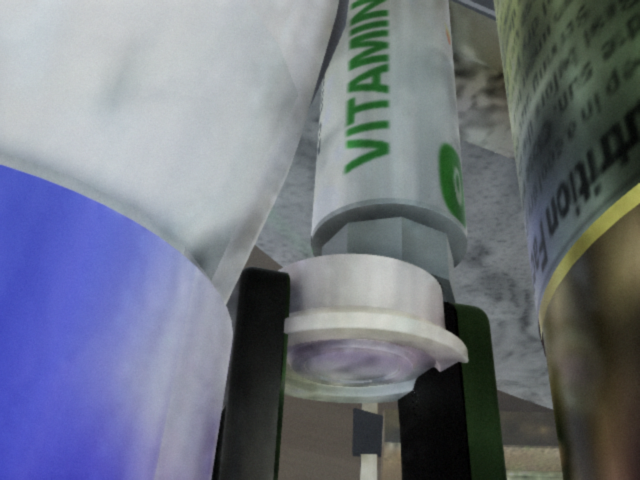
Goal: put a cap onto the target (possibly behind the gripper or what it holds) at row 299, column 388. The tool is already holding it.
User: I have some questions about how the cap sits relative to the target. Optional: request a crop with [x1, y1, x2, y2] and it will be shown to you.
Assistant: [210, 80, 600, 470]
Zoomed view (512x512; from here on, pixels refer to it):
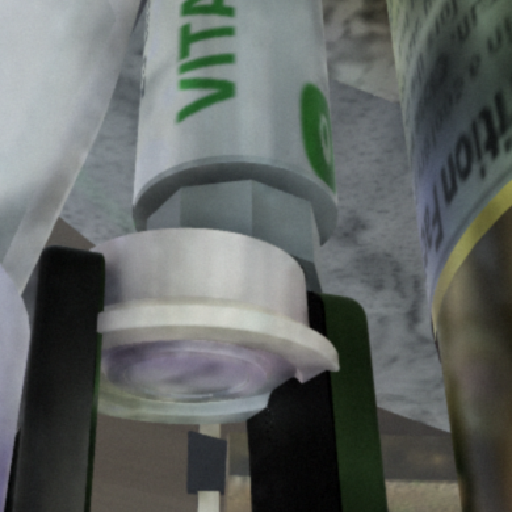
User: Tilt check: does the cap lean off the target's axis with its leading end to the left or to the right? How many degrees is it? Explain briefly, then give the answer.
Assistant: Leading end at (186, 280)
10 mm back along its center line: (186, 357)
If it were straight, that would be at (184, 355)
The difference has a component of 2.0 px to the right
At about 8.53 px/mm, that's 2.0 / 8.53 = 0.2 mm
Its rear end leans asin(0.2 / 10) = 1° that way, so its leading end points to the left
=> left, 1°
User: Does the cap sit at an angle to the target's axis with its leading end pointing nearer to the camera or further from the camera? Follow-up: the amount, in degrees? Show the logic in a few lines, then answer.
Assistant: If it were straight, the cap would be seen about 61° from end-on
It's seen about 65° from end-on
Its rear end leans 65 - 61 = 4° further from the camera, so its leading end points nearer to the camera
=> nearer, 4°
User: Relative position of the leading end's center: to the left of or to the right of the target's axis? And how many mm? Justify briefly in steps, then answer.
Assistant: Leading end at (186, 280), target at (234, 288)
Gap along the axis ≈ 2.9 mm
Pushed straight on, it lands at (187, 260)
Its miss has a component of 47.0 px to the left
Scale that way ≈ 7.83 px/mm
Offset = 47.0 / 7.83 = 6.0 mm
=> left, 6.0 mm
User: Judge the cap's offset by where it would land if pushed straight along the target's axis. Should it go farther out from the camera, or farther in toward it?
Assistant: Farther out from the camera, 7.1 mm.
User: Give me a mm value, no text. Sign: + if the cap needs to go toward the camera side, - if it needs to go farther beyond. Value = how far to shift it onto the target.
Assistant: -7.1
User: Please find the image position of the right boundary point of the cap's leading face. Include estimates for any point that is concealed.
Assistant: (304, 280)
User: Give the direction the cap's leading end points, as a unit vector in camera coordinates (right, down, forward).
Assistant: [0.02, -0.87, 0.50]
